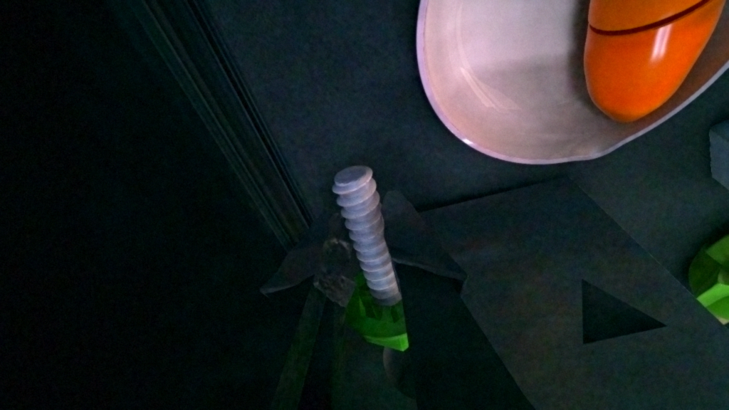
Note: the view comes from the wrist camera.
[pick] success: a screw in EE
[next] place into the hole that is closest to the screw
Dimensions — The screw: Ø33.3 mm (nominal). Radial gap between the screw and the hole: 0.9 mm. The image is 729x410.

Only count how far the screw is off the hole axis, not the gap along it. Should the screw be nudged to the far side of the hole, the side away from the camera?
No
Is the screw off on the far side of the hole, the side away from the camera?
Yes
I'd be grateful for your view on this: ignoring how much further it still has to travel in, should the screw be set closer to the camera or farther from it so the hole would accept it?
closer
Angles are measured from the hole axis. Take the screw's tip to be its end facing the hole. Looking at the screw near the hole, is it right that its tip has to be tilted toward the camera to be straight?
No
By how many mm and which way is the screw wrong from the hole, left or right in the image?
7 mm left
